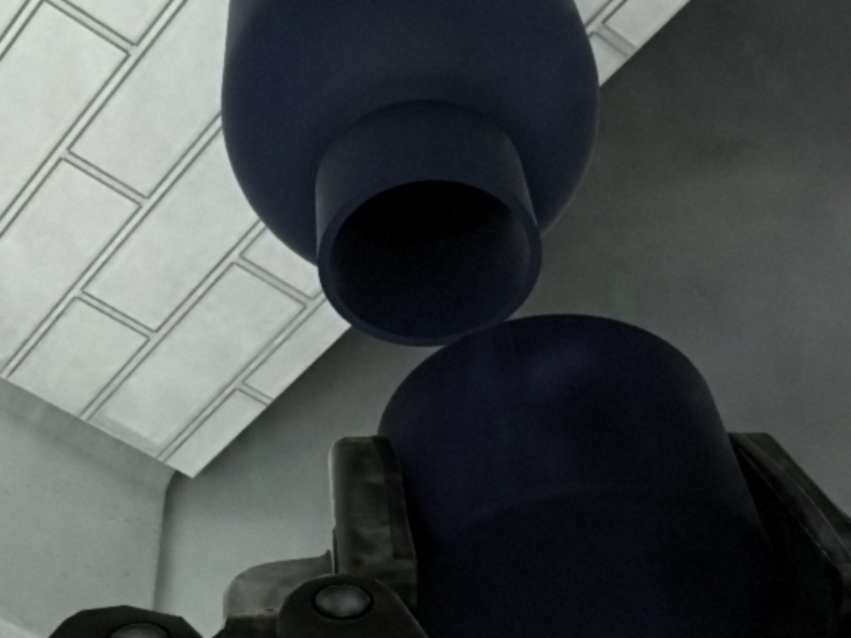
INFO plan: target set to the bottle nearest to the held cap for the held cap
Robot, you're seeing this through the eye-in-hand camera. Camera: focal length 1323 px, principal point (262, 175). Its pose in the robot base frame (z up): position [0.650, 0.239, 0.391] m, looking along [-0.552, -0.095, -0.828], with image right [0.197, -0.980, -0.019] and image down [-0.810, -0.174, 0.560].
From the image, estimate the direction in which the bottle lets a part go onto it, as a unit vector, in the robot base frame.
[0.00, 0.00, -1.00]

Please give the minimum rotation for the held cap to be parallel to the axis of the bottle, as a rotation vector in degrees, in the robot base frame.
[-1, 0, 0]

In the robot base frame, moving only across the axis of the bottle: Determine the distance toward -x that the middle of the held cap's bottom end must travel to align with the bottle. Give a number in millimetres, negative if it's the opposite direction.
+13.0

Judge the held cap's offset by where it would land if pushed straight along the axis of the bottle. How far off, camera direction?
9.2 mm too close to the camera.

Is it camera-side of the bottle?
Yes.

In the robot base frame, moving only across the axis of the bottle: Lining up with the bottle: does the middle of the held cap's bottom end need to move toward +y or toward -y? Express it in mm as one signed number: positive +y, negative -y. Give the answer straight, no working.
+6.8
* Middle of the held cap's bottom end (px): (542, 437)
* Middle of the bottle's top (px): (429, 262)
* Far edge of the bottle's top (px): (445, 346)
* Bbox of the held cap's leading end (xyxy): [375, 308, 713, 549]
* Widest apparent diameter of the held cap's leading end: 341 px
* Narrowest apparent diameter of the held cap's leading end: 237 px
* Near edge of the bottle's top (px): (411, 170)
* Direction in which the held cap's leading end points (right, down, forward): [0.01, -0.56, 0.83]
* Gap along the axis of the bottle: 50.7 mm
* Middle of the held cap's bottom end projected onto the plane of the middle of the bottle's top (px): (492, 206)
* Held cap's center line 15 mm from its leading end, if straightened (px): (562, 530)
